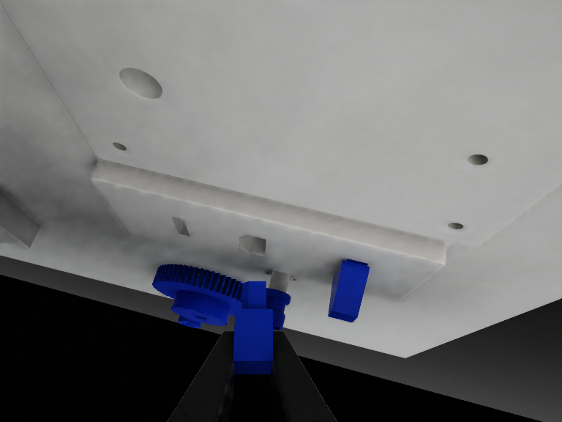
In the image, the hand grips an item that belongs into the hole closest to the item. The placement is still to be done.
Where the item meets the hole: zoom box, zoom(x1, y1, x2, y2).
zoom(110, 160, 340, 390)
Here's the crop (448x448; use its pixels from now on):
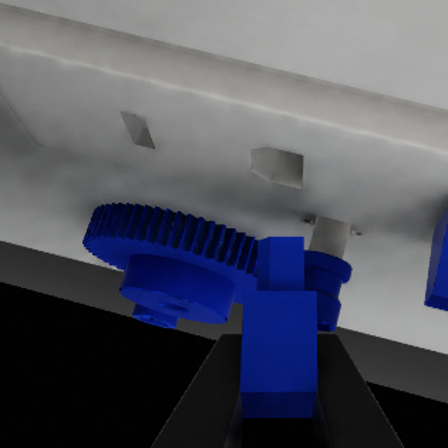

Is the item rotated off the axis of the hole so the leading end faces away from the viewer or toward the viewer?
away

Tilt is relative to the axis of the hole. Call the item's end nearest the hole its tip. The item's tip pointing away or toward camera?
away

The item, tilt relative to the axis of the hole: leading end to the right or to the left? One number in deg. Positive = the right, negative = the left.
-13

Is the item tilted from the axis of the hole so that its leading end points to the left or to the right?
left
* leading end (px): [280, 253]
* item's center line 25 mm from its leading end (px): [278, 397]
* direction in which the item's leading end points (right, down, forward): [-0.02, -0.86, 0.51]
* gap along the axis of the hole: 15.9 mm
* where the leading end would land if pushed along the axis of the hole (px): [302, 172]
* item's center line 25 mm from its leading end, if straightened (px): [242, 395]
